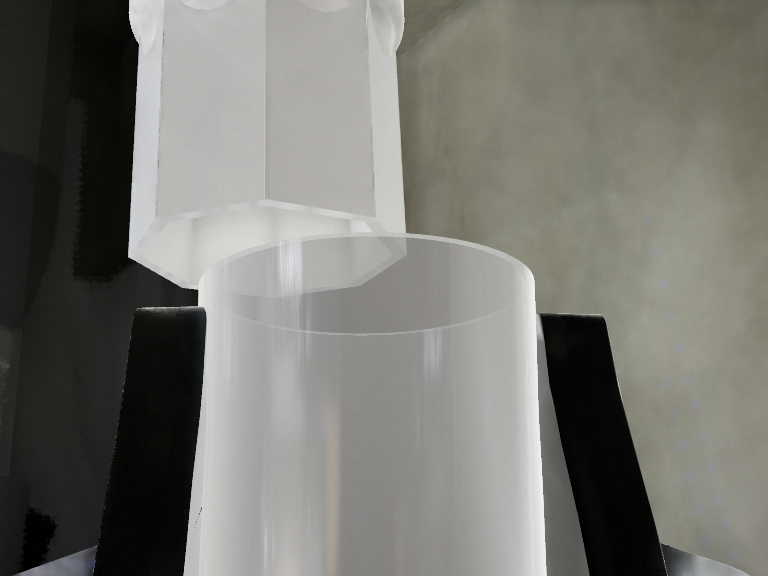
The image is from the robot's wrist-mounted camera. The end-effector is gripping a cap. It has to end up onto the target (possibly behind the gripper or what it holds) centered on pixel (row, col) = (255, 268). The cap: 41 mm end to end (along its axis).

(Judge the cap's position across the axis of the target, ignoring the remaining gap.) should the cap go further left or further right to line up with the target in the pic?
further left
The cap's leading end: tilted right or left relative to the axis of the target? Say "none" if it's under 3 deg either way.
none
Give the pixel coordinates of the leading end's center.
[367, 293]
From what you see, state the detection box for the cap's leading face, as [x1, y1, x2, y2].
[199, 232, 534, 335]
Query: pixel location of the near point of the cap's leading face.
[376, 232]
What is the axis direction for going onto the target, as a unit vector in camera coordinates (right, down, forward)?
[-0.04, -0.95, 0.31]
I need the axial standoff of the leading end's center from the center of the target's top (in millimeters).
4.7 mm
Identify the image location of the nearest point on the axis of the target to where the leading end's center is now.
[269, 296]
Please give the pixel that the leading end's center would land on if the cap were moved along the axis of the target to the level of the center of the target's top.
[365, 252]
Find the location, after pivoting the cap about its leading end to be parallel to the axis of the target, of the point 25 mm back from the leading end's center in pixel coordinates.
[376, 532]
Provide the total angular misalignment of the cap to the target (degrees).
1 deg
